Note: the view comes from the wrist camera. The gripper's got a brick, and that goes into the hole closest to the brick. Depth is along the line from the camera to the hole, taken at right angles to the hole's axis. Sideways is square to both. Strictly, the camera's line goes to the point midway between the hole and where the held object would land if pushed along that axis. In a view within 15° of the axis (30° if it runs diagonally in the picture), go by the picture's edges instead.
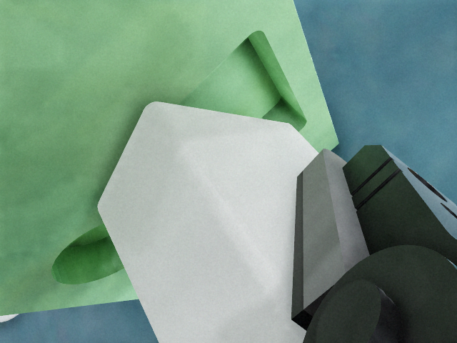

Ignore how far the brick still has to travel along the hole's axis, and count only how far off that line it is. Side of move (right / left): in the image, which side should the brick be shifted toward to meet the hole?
Right
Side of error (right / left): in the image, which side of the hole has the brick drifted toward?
Left
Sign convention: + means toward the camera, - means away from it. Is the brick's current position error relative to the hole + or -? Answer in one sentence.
The error is +.
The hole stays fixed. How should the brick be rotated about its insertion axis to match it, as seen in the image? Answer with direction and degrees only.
clockwise 23.7 degrees
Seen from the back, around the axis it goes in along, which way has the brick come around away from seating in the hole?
Counterclockwise
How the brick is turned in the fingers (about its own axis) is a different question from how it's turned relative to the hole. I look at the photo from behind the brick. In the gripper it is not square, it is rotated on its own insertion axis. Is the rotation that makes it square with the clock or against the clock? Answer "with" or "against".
with
